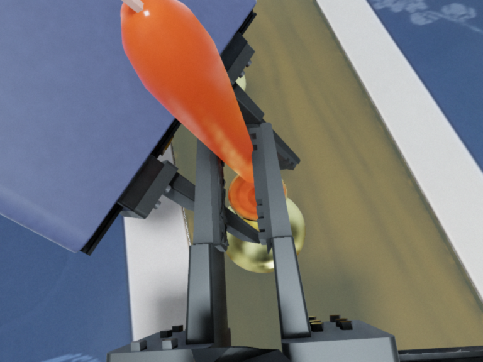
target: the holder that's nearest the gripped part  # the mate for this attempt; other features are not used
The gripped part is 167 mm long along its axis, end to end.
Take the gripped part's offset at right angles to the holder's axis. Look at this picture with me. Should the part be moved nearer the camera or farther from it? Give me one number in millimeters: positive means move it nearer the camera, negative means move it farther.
+11.1 mm
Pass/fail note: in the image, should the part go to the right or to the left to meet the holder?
To the right
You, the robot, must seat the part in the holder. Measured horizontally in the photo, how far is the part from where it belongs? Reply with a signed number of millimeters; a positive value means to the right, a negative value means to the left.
-1.5 mm
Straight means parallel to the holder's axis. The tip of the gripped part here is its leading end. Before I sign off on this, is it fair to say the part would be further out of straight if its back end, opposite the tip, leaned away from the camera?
No
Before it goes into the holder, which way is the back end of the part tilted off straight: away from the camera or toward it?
The back end is tilted 23° toward the camera.
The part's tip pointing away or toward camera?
away
